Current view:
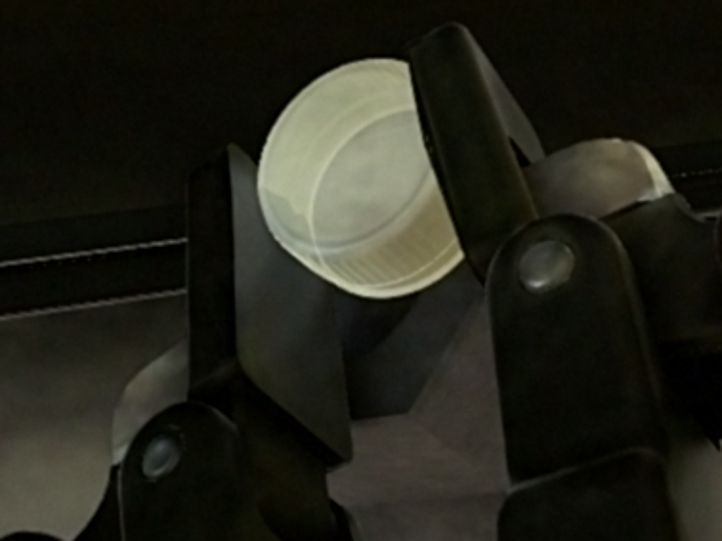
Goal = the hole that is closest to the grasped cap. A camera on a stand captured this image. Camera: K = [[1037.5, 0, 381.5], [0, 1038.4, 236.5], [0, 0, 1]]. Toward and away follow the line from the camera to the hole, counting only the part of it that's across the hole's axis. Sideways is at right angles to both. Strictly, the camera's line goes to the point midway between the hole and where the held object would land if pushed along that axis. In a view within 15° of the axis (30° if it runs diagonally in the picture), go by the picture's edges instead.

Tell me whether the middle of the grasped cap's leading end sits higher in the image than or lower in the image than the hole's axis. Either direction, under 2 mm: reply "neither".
Higher
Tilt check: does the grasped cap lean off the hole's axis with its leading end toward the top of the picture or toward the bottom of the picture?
Up
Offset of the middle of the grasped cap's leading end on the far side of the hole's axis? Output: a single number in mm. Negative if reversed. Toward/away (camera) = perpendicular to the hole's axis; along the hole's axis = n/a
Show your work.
Leading end at (397,197), hole at (337,270)
Gap along the axis ≈ 5.9 mm
Pushed straight in, it lands at (419,221)
Its miss has a component of 23.8 px nearer to the camera
Scale that way ≈ 5.41 px/mm
Offset = 23.8 / 5.41 = 4.4 mm
So: -4.4
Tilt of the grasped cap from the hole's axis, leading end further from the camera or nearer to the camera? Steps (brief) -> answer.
Leading end at (397,197)
10 mm back along its center line: (359,164)
If it were straight, that would be at (356,154)
The difference has a component of 8.2 px nearer to the camera
At about 5.58 px/mm, that's 8.2 / 5.58 = 1.5 mm
Its back end leans asin(1.5 / 10) = 9° that way, so its leading end points further from the camera
So: Further
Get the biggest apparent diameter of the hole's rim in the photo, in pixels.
214
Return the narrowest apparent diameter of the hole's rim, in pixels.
151
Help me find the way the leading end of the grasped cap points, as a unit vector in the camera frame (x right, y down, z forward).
[0.46, 0.37, 0.81]
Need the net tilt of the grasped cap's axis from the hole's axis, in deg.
9
